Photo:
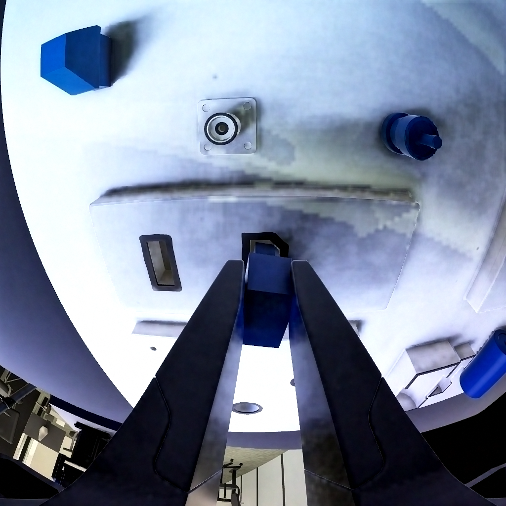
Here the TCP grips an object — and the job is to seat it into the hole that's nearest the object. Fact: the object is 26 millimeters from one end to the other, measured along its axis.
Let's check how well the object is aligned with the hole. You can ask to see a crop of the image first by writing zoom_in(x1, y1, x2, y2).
zoom_in(170, 190, 310, 330)
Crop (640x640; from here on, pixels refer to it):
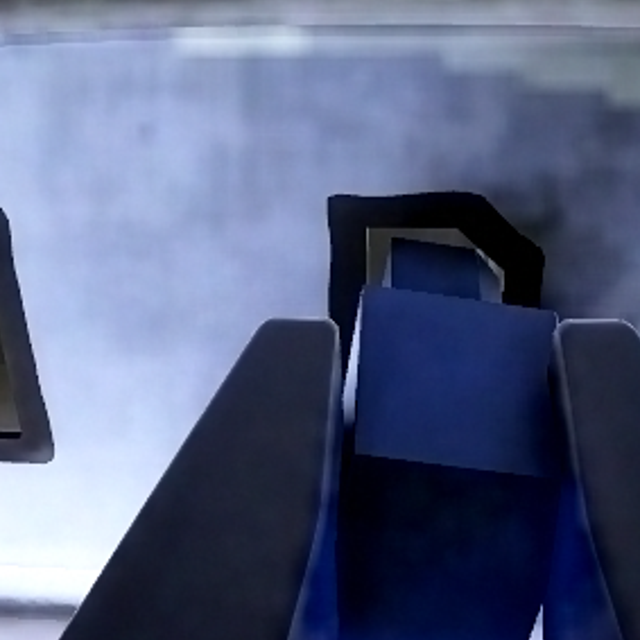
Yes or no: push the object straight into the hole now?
Yes. It's lined up and straight, so slide it straight in.
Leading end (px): (427, 340)
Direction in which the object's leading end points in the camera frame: [0.02, -0.54, 0.84]
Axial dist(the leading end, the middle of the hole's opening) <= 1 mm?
Yes
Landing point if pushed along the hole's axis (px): (427, 335)
